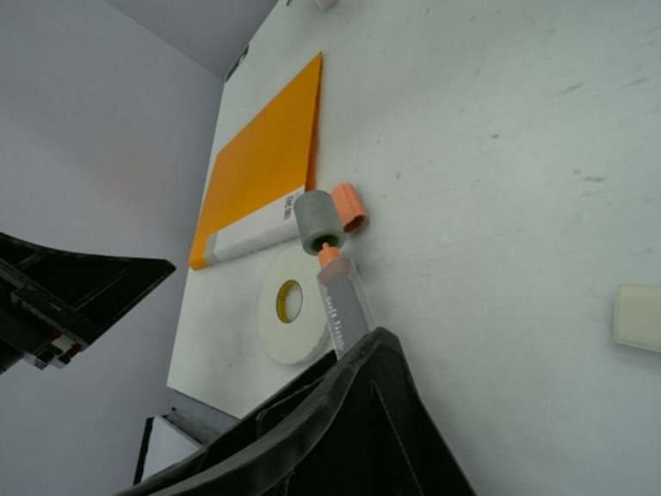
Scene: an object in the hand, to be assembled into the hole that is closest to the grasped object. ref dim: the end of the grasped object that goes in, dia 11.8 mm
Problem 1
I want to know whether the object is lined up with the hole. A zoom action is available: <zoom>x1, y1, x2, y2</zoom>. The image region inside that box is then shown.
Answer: <zoom>270, 210, 380, 320</zoom>
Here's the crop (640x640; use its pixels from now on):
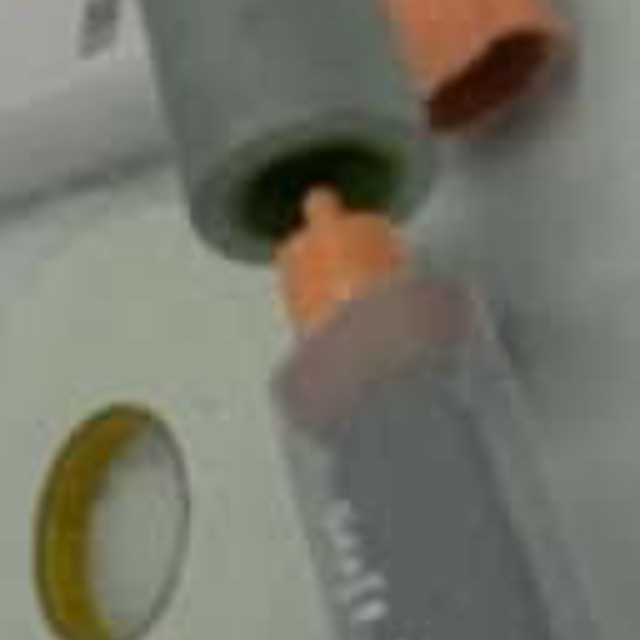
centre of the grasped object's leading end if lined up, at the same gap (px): (328, 230)
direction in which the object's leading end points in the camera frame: [-0.27, -0.81, 0.51]
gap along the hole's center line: 4.6 mm
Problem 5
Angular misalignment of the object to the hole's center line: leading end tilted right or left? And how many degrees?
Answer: 1 deg left
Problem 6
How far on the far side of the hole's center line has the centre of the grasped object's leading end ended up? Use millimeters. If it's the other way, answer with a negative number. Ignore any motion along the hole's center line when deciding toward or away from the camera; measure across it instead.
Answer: -7.1
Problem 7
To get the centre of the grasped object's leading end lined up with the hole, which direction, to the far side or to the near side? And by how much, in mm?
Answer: 7.1 mm to the far side
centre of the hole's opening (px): (317, 193)
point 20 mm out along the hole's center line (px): (367, 361)
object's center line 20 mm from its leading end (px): (375, 372)
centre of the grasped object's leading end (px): (317, 192)
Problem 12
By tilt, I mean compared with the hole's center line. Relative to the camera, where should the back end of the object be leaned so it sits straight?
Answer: Toward the camera
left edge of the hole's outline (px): (240, 216)
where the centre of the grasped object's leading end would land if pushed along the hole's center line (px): (306, 154)
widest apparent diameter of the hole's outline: 159 px
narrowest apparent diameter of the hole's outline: 89 px
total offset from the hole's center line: 7.1 mm
